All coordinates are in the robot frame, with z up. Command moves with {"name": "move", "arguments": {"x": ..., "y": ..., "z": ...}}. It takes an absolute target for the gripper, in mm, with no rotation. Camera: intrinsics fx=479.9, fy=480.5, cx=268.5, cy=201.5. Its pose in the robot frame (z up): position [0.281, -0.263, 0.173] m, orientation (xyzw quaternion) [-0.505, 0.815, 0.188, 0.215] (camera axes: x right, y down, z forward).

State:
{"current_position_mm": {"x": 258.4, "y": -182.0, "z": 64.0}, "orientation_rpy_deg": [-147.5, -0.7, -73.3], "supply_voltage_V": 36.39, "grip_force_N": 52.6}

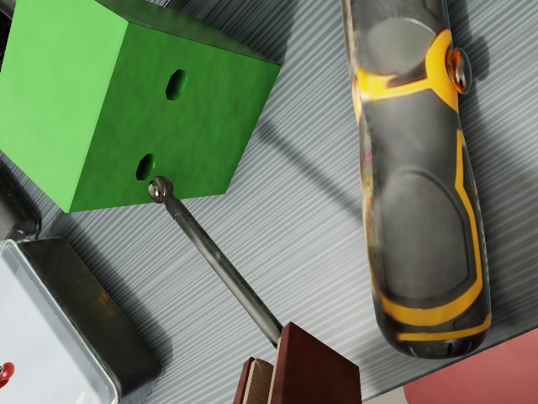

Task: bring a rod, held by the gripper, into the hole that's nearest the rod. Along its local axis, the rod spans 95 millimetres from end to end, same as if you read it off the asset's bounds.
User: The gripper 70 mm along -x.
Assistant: {"name": "move", "arguments": {"x": 188.4, "y": -182.0, "z": 64.0}}
